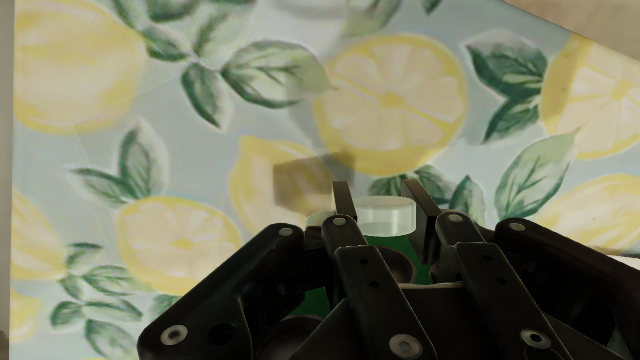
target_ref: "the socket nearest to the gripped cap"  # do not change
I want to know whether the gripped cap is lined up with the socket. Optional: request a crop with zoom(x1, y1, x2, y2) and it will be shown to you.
zoom(300, 170, 490, 360)
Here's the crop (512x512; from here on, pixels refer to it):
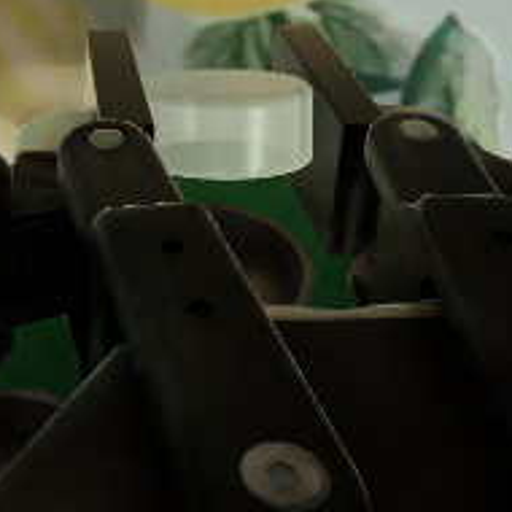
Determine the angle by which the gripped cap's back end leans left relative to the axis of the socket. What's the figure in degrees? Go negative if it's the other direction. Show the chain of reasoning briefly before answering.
Leading end at (220, 157)
10 mm back along its center line: (220, 94)
If it were straight, that would be at (224, 102)
The difference has a component of 4.5 px left
At about 6.63 px/mm, that's 4.5 / 6.63 = 0.7 mm
Its back end leans asin(0.7 / 10) = 4° that way, so its leading end points right
Answer: 4
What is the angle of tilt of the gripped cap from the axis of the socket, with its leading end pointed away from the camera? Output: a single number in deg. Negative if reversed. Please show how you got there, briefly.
If it were straight, the gripped cap would be seen about 56° from end-on
It's seen about 76° from end-on
Its back end leans 76 - 56 = 20° farther from the camera, so its leading end points closer to the camera
Answer: -20
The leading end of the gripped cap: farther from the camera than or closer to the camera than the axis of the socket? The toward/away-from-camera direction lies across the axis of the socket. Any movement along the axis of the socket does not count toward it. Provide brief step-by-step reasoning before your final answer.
Leading end at (220, 157), socket at (210, 262)
Gap along the axis ≈ 23.3 mm
Pushed straight in, it lands at (213, 275)
Its miss has a component of 11.9 px closer to the camera
Scale that way ≈ 3.92 px/mm
Offset = 11.9 / 3.92 = 3.0 mm
Answer: Closer
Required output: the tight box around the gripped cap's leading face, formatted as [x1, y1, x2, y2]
[131, 138, 313, 181]
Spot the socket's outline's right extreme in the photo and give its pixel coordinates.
(304, 272)
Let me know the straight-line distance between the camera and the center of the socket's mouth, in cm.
17.1 cm
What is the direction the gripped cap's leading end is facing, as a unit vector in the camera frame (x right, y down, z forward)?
[0.03, 0.99, 0.11]
